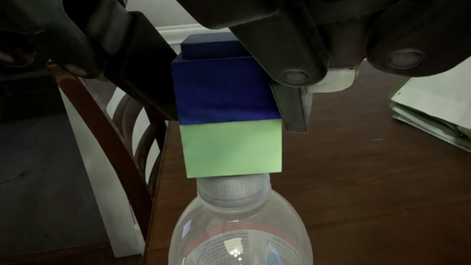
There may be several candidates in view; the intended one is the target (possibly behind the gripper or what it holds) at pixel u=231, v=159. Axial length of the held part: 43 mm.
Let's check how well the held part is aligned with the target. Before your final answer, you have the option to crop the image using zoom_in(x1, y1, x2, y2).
zoom_in(130, 15, 380, 265)
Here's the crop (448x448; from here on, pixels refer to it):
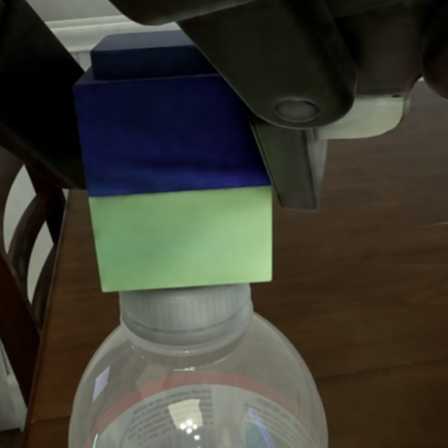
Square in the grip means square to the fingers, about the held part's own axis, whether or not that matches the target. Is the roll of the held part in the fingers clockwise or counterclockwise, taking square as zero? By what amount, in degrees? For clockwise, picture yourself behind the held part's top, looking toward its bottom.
counterclockwise, 21°
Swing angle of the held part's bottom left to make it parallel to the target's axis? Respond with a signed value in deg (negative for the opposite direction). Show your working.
Bottom at [185, 247]
30 mm back along its center line: [175, 108]
If it were straight, that would be at [173, 109]
The difference has a component of 2.6 px right
At about 5.26 px/mm, that's 2.6 / 5.26 = 0.5 mm
Its top leans asin(0.5 / 30) = 1° that way, so its bottom points left
=> -1
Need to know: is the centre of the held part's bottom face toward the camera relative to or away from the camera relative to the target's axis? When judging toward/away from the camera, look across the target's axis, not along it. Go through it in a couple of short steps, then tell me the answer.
Bottom at [185, 247], target at [181, 257]
Gap along the axis ≈ 1.2 mm
Pushed straight on, it lands at [185, 252]
Its miss has a component of 4.9 px away from the camera
Scale that way ≈ 2.34 px/mm
Offset = 4.9 / 2.34 = 2.1 mm
=> away
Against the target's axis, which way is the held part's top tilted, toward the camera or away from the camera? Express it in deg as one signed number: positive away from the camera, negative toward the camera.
1
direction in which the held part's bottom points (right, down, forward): [0.06, 0.91, 0.40]
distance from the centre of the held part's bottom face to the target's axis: 2.3 mm
